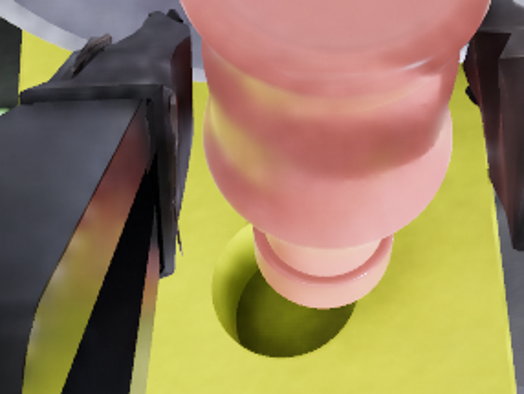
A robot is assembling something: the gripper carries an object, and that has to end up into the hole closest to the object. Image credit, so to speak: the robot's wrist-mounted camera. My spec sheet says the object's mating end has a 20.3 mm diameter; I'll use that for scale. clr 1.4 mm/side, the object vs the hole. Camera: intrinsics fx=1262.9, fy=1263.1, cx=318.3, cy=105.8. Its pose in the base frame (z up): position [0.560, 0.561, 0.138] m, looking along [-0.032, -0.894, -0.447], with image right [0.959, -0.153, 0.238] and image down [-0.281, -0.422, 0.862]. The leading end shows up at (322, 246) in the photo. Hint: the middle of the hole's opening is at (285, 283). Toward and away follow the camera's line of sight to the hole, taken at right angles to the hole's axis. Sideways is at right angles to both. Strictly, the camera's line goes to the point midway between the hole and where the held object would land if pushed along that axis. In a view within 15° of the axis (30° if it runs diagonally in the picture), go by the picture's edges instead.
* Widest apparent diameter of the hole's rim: 151 px
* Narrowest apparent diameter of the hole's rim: 141 px
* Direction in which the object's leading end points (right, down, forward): [-0.01, 0.50, 0.87]
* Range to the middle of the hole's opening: 19.6 cm
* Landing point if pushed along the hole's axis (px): (329, 261)
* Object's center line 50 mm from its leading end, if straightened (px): (256, 105)
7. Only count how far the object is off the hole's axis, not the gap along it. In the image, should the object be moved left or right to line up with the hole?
Left
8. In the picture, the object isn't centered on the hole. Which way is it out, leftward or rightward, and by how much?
Rightward, 7.6 mm
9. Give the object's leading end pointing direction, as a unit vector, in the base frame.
[-0.18, -0.98, 0.04]
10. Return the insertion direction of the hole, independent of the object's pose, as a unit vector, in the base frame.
[0.00, -1.00, 0.00]
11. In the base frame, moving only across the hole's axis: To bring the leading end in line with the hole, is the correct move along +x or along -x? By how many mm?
-x, 7.5 mm
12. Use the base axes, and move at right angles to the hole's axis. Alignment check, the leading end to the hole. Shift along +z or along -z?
+z
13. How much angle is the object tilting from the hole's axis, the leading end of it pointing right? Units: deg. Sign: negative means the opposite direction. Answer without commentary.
-10.5
